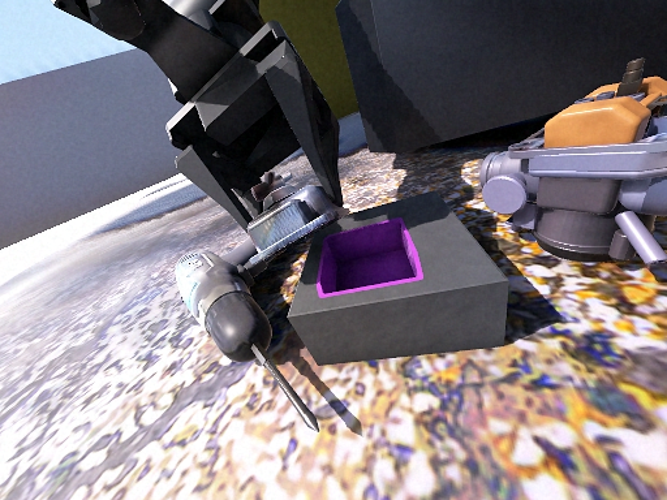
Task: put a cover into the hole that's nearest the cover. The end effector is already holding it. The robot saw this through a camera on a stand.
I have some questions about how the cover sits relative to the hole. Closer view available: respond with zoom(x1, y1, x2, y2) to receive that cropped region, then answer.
zoom(150, 60, 510, 420)
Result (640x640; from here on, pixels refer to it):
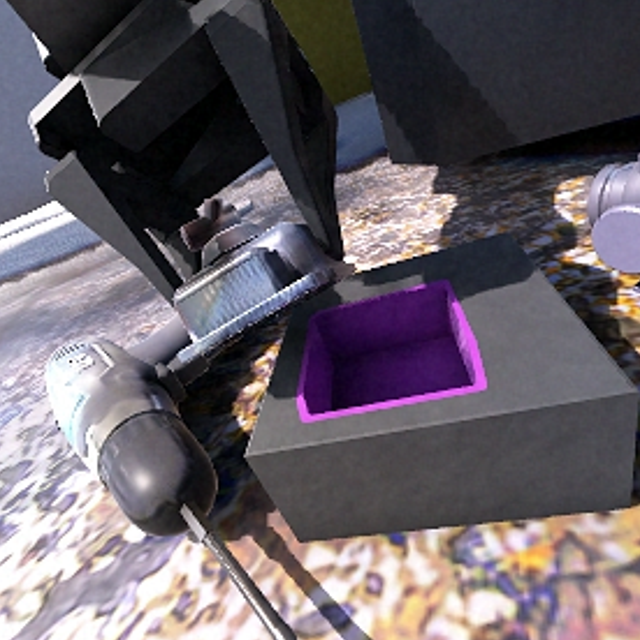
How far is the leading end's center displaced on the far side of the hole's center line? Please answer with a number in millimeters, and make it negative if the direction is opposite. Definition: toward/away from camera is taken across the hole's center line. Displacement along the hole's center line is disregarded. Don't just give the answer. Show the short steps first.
Leading end at (280, 315), hole at (379, 341)
Gap along the axis ≈ 20.2 mm
Pushed straight in, it lands at (299, 357)
Its miss has a component of 14.0 px away from the camera
Scale that way ≈ 1.34 px/mm
Offset = 14.0 / 1.34 = 10.4 mm
Final answer: 10.4
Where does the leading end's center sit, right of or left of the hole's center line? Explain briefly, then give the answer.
Leading end at (280, 315), hole at (379, 341)
Gap along the axis ≈ 20.2 mm
Pushed straight in, it lands at (299, 357)
Its miss has a component of 80.7 px left
Scale that way ≈ 2.54 px/mm
Offset = 80.7 / 2.54 = 31.8 mm
Final answer: Left
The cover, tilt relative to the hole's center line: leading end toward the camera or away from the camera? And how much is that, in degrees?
Toward, 25°
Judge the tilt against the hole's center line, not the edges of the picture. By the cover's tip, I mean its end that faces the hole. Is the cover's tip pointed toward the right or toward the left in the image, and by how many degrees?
Toward the right, 8°
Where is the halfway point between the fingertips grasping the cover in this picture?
(269, 297)
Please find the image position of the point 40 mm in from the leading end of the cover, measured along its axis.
(226, 222)
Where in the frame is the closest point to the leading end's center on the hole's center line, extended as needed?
(365, 296)
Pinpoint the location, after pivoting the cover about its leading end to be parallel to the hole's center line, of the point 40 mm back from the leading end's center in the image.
(234, 216)
